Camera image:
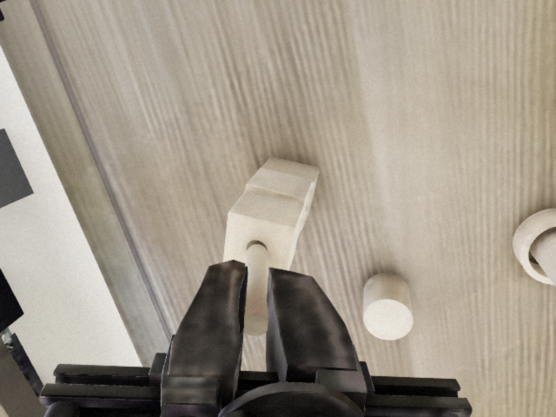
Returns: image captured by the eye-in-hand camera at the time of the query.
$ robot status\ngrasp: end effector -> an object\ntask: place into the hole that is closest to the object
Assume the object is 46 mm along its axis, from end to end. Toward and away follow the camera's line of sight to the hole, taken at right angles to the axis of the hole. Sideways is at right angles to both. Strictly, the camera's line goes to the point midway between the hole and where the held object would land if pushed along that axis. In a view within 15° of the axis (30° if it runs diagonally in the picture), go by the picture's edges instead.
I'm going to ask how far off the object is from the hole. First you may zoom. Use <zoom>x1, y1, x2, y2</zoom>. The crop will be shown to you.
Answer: <zoom>200, 210, 300, 310</zoom>
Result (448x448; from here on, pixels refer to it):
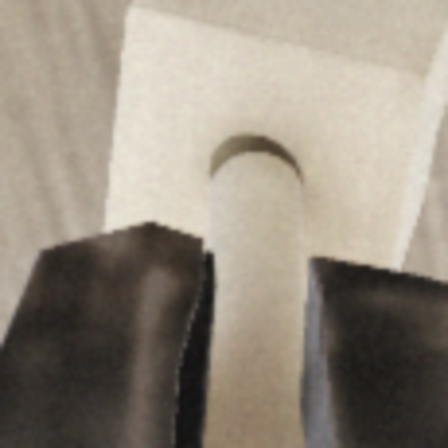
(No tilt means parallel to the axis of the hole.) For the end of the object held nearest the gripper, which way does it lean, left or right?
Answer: right
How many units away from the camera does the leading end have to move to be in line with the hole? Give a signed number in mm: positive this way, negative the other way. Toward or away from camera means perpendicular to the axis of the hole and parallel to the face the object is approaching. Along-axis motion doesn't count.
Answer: 0.5
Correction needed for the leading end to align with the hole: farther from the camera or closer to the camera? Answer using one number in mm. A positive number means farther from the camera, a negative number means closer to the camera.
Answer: 0.5
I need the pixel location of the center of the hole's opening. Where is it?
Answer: x=256, y=178
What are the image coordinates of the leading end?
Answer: x=255, y=190
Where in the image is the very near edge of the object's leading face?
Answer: x=274, y=153
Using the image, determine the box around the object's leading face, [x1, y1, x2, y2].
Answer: [210, 150, 301, 229]
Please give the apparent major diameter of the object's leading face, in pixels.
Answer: 91 px
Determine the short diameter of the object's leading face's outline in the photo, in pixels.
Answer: 79 px
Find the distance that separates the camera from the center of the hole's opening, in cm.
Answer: 17.2 cm
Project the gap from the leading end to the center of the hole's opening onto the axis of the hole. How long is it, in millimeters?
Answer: 2.6 mm
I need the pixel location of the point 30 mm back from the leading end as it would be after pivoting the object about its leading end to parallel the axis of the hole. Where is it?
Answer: x=157, y=373
